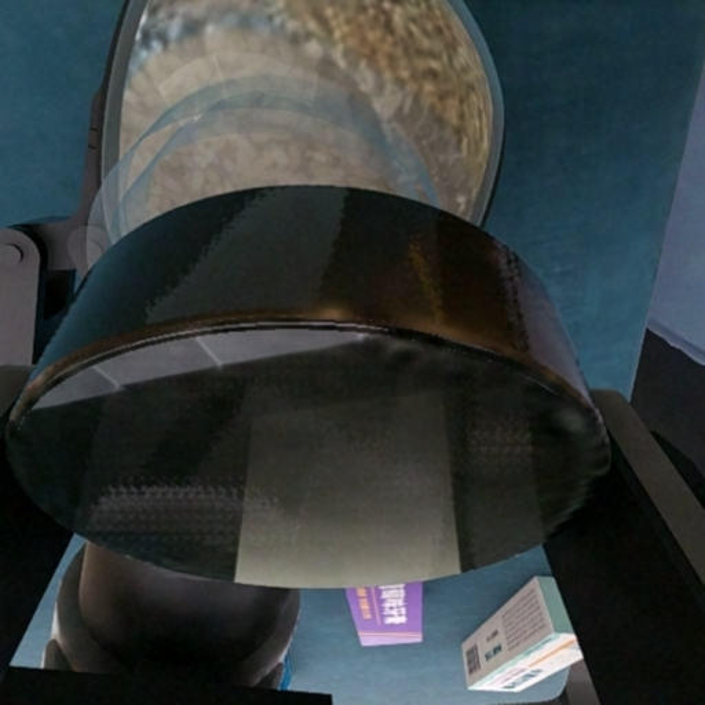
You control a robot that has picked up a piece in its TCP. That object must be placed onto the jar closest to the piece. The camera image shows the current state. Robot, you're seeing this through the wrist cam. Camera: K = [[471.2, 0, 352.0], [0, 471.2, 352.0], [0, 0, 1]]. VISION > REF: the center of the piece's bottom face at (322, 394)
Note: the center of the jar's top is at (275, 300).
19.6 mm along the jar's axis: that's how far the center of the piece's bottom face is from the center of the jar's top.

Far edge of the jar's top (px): (266, 414)
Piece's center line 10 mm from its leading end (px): (319, 457)
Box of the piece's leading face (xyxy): [71, 180, 562, 493]
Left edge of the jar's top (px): (87, 274)
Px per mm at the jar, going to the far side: 4.7
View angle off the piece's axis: 54.0°
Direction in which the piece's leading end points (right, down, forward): [0.00, -0.75, 0.66]
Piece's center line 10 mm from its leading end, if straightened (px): (318, 452)
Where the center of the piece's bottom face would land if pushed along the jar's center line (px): (327, 309)
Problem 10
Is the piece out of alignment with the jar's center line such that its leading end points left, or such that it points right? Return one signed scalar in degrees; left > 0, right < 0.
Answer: 1.1
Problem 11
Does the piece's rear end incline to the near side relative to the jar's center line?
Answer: No
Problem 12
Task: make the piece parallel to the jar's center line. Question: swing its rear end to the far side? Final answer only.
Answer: No
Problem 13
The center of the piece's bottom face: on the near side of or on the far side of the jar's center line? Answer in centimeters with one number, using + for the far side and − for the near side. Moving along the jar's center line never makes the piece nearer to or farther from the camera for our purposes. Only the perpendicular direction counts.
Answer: 0.04
